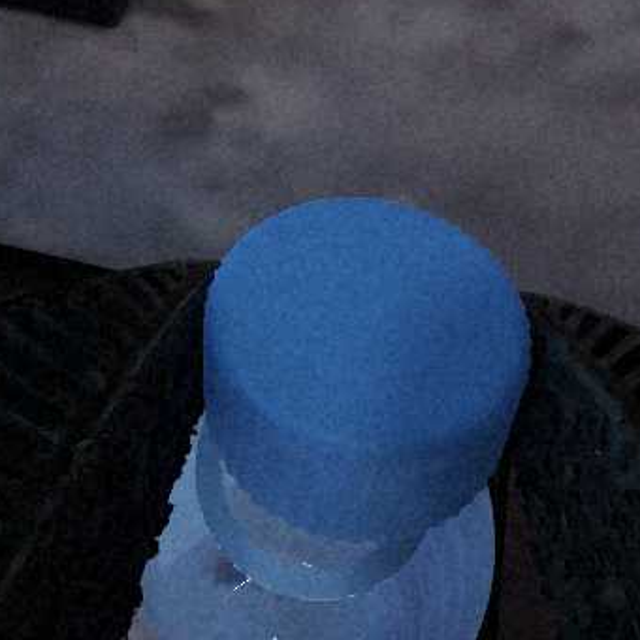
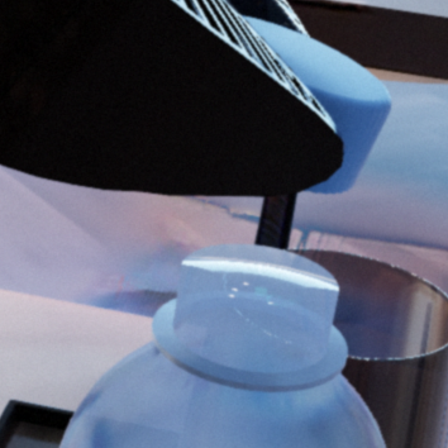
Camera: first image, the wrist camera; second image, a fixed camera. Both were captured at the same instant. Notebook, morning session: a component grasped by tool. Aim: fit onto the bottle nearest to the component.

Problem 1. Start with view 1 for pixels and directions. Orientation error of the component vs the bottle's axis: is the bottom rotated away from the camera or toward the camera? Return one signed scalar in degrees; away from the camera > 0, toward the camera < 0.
-13.7
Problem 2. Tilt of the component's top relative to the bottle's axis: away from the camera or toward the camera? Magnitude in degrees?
Away, 13.7°
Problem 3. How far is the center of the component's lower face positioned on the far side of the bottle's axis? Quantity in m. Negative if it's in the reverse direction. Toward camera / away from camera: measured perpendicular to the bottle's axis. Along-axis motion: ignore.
-0.003
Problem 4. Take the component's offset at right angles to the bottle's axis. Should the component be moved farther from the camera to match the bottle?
Yes
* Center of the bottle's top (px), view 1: (323, 435)
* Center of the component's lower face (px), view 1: (354, 395)
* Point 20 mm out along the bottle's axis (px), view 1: (337, 371)
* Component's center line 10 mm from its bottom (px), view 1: (365, 331)
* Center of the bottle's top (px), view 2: (260, 277)
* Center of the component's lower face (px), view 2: (261, 142)
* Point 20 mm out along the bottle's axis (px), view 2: (280, 158)
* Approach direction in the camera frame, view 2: [-0.11, 0.86, 0.50]
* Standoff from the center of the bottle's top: 0.023 m
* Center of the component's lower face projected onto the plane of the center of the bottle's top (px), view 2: (238, 279)
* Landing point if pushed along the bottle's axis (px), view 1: (336, 466)
